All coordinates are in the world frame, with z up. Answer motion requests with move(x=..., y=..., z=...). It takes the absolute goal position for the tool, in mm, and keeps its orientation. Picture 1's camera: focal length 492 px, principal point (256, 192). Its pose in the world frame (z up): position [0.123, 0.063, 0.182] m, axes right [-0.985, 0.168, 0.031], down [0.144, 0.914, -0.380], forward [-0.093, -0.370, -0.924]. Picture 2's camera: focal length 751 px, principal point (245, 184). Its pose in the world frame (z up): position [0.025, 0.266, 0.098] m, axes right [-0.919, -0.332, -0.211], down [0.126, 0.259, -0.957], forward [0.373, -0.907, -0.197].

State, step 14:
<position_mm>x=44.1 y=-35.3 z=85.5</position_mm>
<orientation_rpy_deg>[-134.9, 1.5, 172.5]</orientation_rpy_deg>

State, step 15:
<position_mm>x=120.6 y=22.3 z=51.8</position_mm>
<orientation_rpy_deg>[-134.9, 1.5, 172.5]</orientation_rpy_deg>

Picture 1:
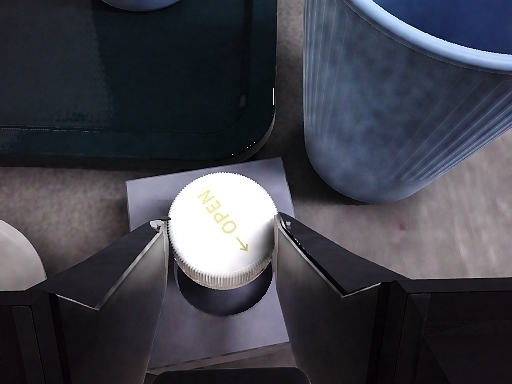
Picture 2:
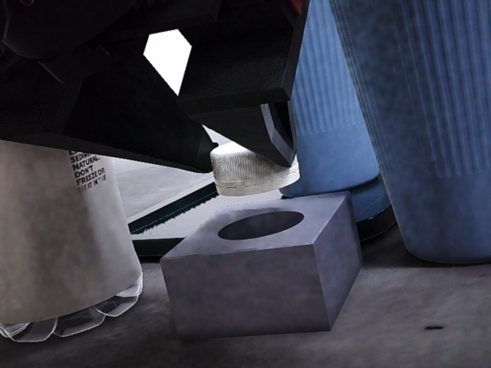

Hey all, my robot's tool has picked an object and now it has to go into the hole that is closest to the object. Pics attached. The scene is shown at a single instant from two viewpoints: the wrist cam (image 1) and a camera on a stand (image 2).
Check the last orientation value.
[-134.9, 1.5, 172.5]

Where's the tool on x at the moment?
120.6 mm

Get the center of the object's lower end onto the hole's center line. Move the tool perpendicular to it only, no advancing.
move(x=121.5, y=26.5, z=51.8)

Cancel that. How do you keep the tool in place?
move(x=120.6, y=22.3, z=51.8)

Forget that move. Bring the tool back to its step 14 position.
move(x=44.1, y=-35.3, z=85.5)
